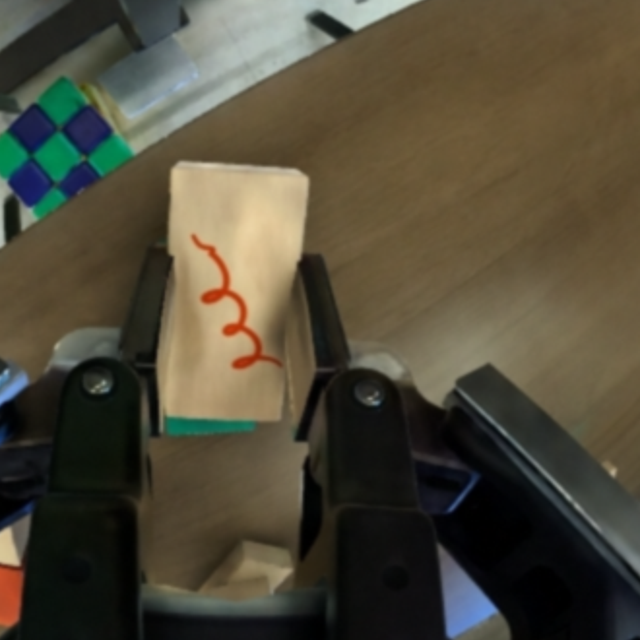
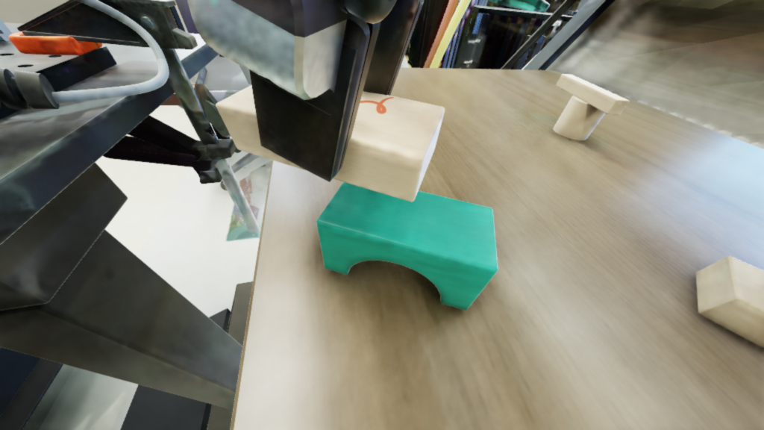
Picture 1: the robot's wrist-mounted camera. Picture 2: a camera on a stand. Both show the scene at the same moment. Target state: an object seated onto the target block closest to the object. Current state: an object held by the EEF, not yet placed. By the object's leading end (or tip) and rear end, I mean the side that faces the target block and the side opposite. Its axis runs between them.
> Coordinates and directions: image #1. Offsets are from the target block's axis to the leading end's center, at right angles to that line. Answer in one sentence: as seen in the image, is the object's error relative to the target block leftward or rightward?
Its error is rightward.

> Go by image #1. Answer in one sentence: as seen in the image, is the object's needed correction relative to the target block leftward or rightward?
Its needed correction is leftward.

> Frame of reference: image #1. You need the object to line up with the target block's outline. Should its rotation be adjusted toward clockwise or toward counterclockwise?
It should be adjusted toward counterclockwise.

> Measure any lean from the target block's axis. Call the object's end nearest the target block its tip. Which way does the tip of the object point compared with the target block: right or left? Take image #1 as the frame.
Right

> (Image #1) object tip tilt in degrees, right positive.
5.3

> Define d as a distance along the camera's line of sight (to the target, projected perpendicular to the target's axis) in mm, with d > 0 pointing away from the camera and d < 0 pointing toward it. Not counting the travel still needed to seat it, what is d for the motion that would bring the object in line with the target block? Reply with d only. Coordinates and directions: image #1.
27.1

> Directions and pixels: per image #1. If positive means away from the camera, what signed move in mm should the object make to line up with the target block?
+27.1 mm
